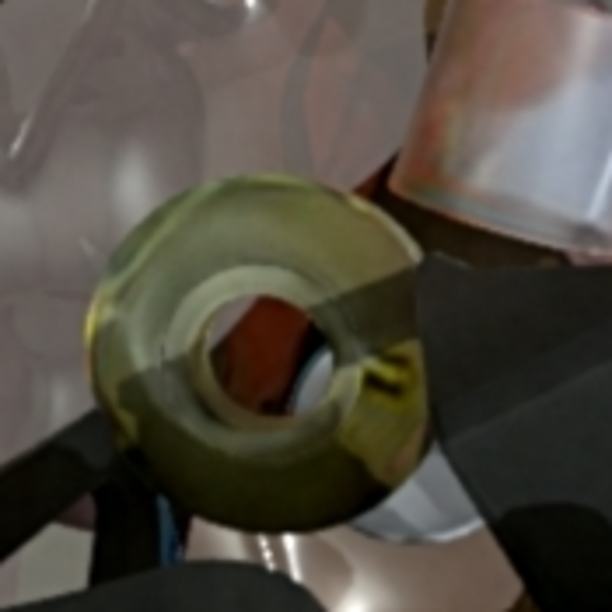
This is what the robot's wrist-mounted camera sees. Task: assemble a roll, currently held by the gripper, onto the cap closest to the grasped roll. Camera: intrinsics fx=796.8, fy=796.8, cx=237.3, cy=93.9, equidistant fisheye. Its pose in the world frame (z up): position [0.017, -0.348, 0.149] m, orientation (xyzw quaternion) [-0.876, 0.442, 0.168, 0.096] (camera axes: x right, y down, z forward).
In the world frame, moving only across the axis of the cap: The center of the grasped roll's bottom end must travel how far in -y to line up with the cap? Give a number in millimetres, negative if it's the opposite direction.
26.8
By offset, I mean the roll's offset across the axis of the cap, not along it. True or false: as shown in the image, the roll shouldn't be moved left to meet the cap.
True
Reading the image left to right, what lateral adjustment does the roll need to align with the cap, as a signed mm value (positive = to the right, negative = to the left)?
+20.4 mm
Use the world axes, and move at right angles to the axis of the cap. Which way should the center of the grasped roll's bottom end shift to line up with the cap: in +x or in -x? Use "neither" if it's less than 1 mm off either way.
-x
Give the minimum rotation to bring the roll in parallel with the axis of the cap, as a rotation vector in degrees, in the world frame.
[-3, -8, 0]
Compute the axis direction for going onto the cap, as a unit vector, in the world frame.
[0.00, 0.00, -1.00]
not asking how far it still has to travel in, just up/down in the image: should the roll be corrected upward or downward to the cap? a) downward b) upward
a
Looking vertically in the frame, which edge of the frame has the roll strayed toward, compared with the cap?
The top edge
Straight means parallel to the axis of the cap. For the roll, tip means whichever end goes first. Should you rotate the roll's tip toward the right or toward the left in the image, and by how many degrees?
Toward the right, 7°
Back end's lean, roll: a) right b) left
a
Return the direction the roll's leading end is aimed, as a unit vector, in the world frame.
[-0.13, 0.05, -0.99]
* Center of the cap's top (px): (405, 438)
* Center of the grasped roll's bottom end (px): (273, 352)
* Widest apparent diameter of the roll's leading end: 349 px
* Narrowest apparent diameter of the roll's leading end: 333 px
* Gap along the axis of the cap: 10.9 mm
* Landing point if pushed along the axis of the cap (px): (294, 335)
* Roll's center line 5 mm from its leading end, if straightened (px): (262, 361)
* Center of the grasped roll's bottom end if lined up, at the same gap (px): (392, 464)
